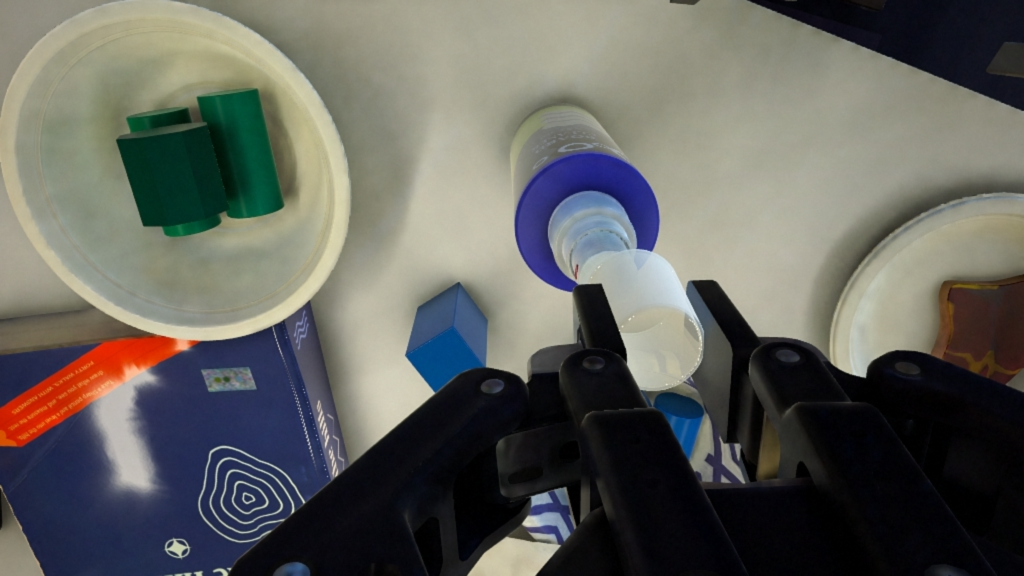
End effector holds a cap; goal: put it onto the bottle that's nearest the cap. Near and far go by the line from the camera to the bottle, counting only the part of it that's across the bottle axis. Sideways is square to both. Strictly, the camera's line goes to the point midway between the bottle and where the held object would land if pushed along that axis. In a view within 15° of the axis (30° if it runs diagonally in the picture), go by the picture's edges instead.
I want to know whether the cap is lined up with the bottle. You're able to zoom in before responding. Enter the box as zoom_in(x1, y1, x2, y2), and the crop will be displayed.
zoom_in(550, 200, 720, 370)
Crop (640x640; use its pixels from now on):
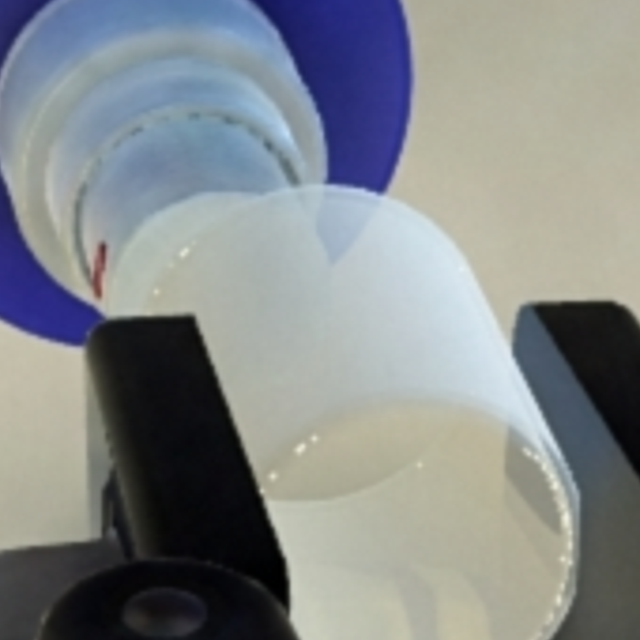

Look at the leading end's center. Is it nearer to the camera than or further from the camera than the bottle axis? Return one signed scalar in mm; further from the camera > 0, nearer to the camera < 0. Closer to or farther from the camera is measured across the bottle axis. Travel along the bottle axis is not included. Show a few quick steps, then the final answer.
Leading end at (308, 351), bottle at (220, 301)
Gap along the axis ≈ 16.1 mm
Pushed straight on, it lands at (272, 270)
Its miss has a component of 9.2 px nearer to the camera
Scale that way ≈ 12.36 px/mm
Offset = 9.2 / 12.36 = 0.7 mm
Answer: -0.7
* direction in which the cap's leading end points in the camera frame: [-0.02, -0.39, 0.92]
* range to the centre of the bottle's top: 20.2 cm
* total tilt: 1°
